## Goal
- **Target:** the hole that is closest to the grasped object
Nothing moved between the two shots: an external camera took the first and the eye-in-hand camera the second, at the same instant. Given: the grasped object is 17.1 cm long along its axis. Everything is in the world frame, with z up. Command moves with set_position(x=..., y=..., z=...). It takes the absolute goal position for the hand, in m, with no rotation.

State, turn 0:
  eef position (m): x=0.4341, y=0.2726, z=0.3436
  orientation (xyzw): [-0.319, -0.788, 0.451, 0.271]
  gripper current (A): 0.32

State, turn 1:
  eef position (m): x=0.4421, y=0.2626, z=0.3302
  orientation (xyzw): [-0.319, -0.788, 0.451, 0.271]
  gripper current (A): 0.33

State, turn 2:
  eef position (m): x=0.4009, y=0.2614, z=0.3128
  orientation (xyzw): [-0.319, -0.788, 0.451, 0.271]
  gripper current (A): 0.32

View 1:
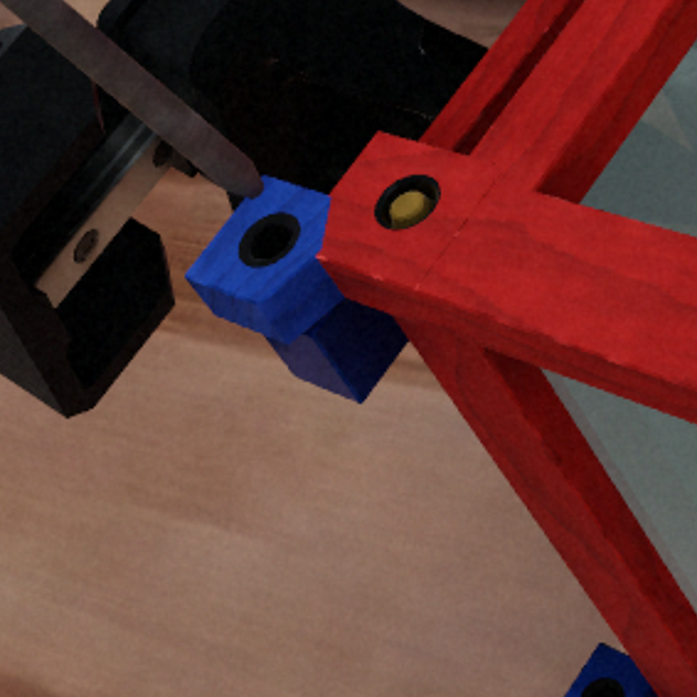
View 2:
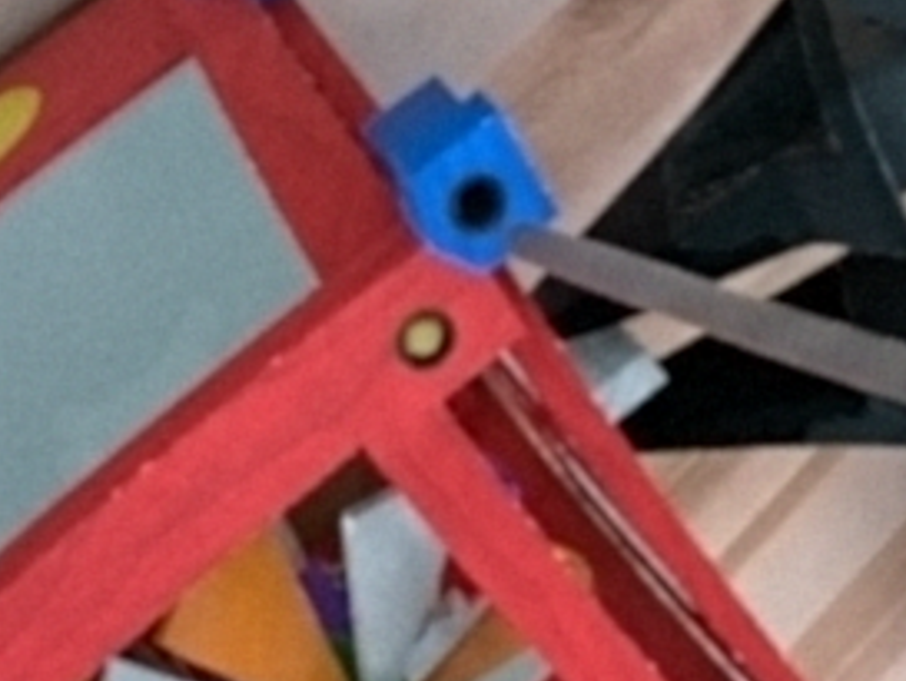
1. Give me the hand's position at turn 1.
x=0.4421, y=0.2626, z=0.3302
